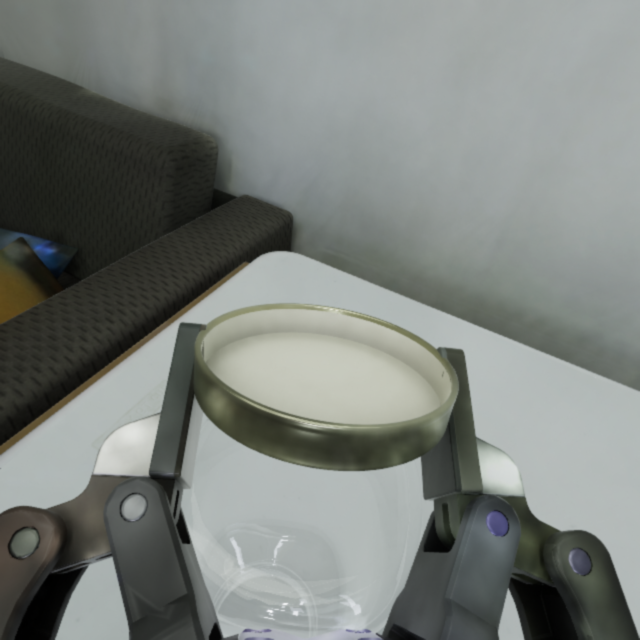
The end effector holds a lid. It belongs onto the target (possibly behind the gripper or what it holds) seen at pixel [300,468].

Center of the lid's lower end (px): (321, 386)
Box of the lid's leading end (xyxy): [193, 334, 446, 473]
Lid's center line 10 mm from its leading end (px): (327, 352)
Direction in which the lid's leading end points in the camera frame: [-0.15, 0.92, 0.36]
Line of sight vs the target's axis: 31°
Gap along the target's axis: 34.9 mm
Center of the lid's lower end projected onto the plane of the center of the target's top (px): (304, 458)
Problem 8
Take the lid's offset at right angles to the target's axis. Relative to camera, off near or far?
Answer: Far
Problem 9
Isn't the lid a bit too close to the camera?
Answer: No
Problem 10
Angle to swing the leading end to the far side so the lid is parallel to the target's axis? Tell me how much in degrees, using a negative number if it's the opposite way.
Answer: 18
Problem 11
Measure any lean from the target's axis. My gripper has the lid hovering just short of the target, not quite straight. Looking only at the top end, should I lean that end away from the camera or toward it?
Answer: Toward the camera.
